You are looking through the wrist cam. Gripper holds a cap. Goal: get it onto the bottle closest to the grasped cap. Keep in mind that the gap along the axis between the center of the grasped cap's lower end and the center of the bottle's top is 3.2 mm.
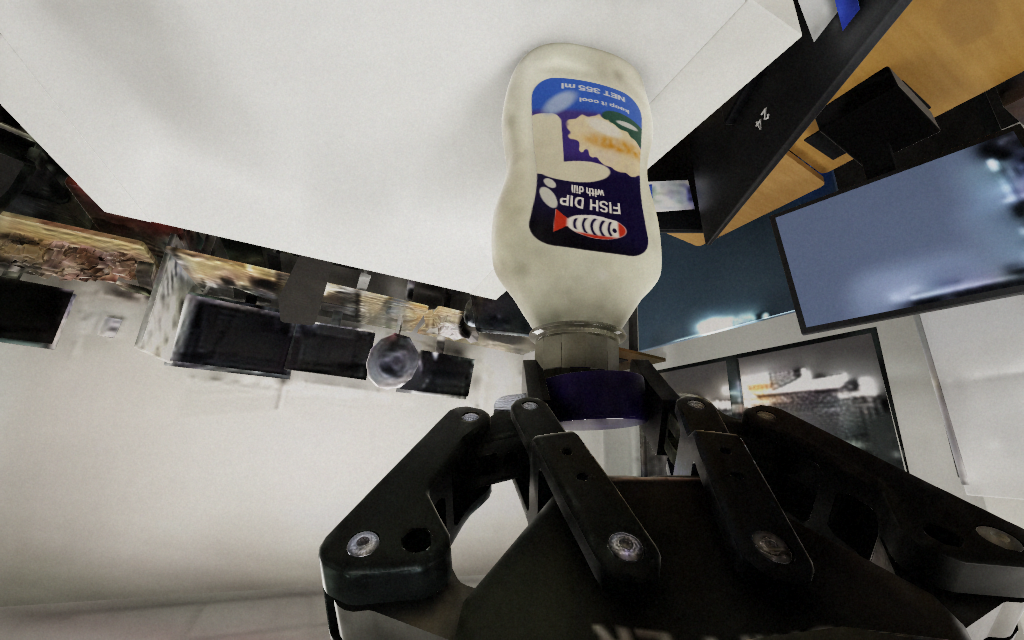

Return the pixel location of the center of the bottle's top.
[576, 376]
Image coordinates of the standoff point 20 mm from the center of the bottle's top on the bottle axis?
[575, 425]
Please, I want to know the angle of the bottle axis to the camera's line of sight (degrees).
78.5°
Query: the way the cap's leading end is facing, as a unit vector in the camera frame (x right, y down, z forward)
[-0.01, -0.93, 0.36]
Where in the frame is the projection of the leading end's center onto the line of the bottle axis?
[576, 383]
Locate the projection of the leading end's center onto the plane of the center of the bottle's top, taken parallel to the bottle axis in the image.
[590, 373]
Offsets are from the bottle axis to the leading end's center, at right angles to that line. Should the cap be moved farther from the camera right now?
Yes
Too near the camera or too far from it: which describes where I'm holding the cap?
Too near the camera.
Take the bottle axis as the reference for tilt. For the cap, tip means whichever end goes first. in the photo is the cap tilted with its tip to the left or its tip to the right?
left
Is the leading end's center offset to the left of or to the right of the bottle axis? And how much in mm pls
right, 5 mm
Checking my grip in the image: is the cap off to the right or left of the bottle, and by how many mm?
Right, 5 mm
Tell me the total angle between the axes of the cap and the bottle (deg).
4.9°
